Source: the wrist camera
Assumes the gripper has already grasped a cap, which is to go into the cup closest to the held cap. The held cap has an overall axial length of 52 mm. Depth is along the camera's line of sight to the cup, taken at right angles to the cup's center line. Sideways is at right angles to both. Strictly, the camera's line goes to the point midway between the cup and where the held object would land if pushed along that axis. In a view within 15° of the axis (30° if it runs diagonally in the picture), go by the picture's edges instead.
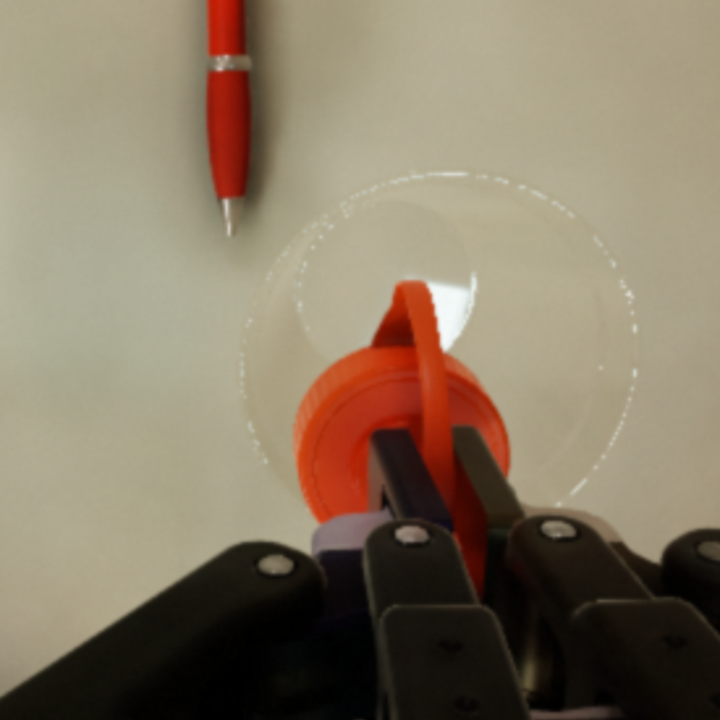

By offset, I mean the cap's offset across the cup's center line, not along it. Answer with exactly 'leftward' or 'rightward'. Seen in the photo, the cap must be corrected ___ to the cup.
rightward
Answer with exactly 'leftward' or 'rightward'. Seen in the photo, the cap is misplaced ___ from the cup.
leftward
